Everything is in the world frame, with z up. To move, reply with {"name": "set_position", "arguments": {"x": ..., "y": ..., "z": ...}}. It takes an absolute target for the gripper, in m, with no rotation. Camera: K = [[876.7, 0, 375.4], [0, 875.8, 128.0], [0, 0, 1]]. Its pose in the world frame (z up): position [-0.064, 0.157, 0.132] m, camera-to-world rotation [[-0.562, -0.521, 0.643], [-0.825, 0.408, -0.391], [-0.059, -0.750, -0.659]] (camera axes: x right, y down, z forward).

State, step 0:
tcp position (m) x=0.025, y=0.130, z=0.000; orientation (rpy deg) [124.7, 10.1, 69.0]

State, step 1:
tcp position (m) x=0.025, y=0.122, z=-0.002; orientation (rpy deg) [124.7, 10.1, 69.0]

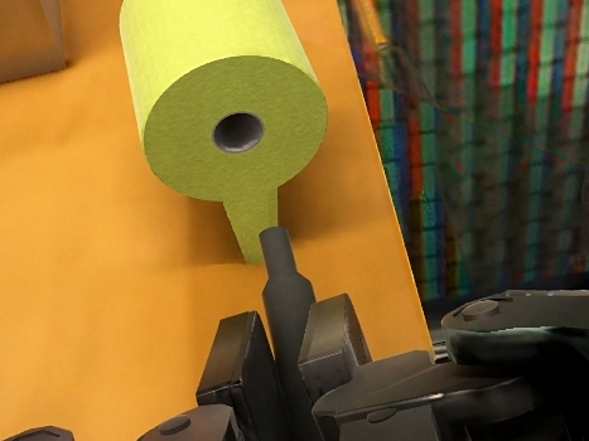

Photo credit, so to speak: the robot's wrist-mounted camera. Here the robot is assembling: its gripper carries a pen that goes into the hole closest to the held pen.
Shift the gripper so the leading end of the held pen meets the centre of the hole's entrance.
{"name": "set_position", "arguments": {"x": 0.060, "y": 0.112, "z": -0.005}}

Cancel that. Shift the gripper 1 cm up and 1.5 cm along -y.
{"name": "set_position", "arguments": {"x": 0.025, "y": 0.107, "z": 0.008}}

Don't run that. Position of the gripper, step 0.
x=0.025, y=0.130, z=0.000

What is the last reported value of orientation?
[124.7, 10.1, 69.0]

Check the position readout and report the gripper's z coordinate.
-0.002
